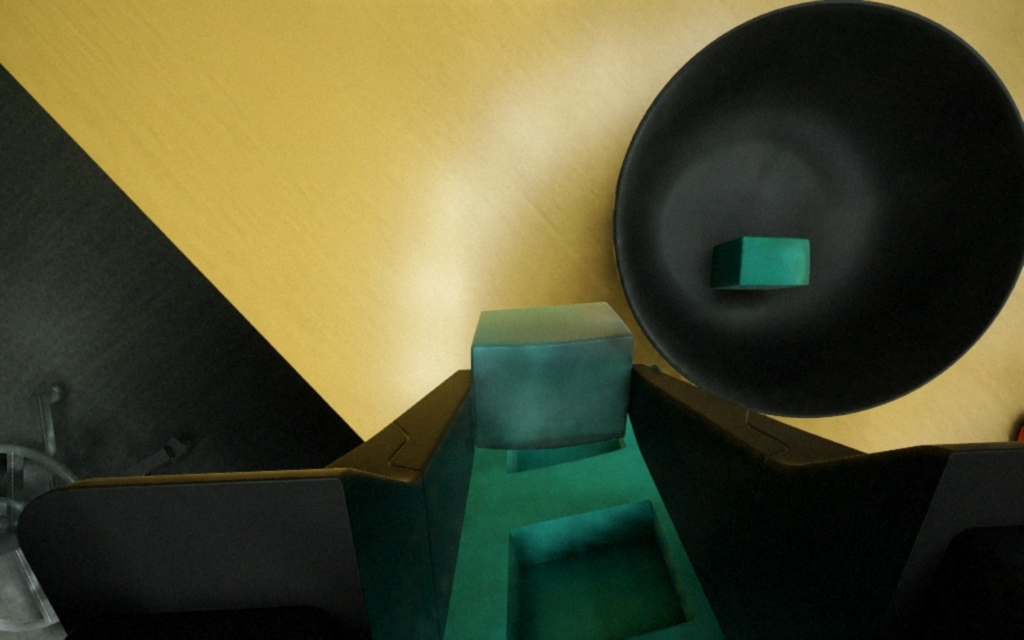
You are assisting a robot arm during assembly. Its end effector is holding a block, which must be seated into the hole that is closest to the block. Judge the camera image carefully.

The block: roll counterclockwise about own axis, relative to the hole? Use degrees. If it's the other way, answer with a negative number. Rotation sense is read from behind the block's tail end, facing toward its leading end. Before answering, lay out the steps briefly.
Across its leading end, its midline runs from [480, 420] to [612, 414]
Matched to the hole, that would run from [480, 419] to [613, 415]
So it's rolled about 1° counterclockwise
Answer: +1
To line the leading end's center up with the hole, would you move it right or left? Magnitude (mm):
Right, 1.2 mm
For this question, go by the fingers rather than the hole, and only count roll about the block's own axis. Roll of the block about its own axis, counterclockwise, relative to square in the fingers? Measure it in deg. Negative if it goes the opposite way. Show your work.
Across its leading end, its midline runs from [480, 420] to [612, 414]
Square in the fingers, that would run from [480, 421] to [612, 414]
So it's rolled about 1° clockwise
Answer: -1
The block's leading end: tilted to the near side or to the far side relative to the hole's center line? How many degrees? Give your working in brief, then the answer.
If it were straight, the block would be seen about 56° from end-on
It's seen about 59° from end-on
Its tail end leans 59 - 56 = 3° to the far side, so its leading end points to the near side
Answer: Near side, 3°
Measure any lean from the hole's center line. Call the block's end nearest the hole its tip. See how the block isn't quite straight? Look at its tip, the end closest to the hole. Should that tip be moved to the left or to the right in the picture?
Right
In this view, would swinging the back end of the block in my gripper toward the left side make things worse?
No
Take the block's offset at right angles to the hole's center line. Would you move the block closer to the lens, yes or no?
Yes
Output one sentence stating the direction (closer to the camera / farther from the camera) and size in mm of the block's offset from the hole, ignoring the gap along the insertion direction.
The block is 22.0 mm farther from the camera.
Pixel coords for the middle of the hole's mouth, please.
[588, 568]
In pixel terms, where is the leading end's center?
[546, 417]
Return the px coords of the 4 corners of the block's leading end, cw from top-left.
[482, 394], [600, 389], [628, 447], [477, 454]
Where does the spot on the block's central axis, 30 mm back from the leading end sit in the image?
[545, 320]
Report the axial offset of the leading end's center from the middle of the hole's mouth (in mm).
35.4 mm
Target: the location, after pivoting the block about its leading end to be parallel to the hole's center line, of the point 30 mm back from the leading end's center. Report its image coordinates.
[523, 325]
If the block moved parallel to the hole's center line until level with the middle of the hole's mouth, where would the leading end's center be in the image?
[569, 508]
